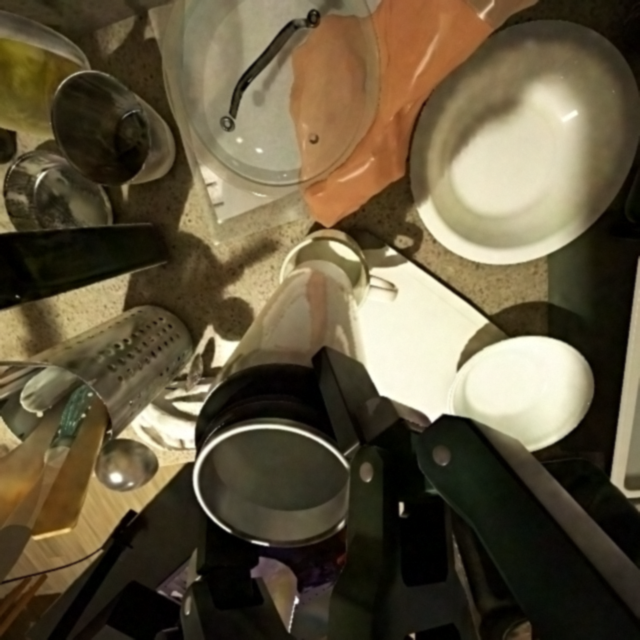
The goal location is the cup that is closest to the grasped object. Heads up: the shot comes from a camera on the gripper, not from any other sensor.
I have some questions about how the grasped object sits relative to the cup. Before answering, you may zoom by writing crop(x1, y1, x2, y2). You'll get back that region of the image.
crop(120, 150, 470, 500)
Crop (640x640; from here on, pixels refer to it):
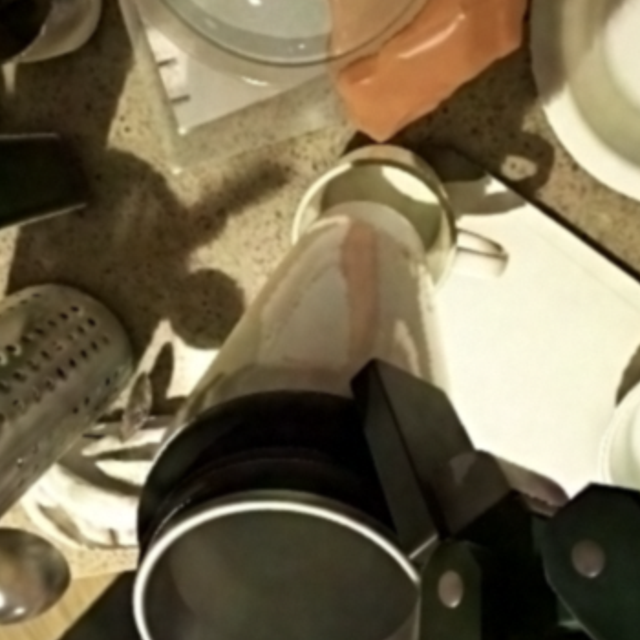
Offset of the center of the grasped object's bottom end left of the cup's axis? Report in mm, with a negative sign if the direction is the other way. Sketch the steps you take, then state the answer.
Leading end at (361, 266), cup at (373, 243)
Gap along the axis ≈ 21.7 mm
Pushed straight in, it lands at (363, 256)
Its miss has a component of 9.8 px left
Scale that way ≈ 1.77 px/mm
Offset = 9.8 / 1.77 = 5.5 mm
=> +5.5
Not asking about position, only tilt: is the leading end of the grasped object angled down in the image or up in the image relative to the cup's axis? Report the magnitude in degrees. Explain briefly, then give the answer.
Leading end at (361, 266)
50 mm back along its center line: (354, 297)
If it were straight, that would be at (352, 295)
The difference has a component of 2.1 px down in the image
At about 2.11 px/mm, that's 2.1 / 2.11 = 1.0 mm
Its back end leans asin(1.0 / 50) = 1° that way, so its leading end points up in the image
=> 1° up
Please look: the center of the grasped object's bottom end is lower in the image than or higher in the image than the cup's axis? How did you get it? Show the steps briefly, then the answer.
Leading end at (361, 266), cup at (373, 243)
Gap along the axis ≈ 21.7 mm
Pushed straight in, it lands at (363, 256)
Its miss has a component of 12.9 px down in the image
Scale that way ≈ 1.73 px/mm
Offset = 12.9 / 1.73 = 7.5 mm
=> lower
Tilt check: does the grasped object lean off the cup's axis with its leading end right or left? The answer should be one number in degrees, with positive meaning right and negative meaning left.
-1
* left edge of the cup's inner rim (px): (298, 242)
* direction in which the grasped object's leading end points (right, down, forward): [0.05, -0.36, 0.93]
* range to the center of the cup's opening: 32.3 cm
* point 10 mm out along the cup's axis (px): (372, 247)
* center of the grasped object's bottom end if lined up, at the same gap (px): (371, 252)
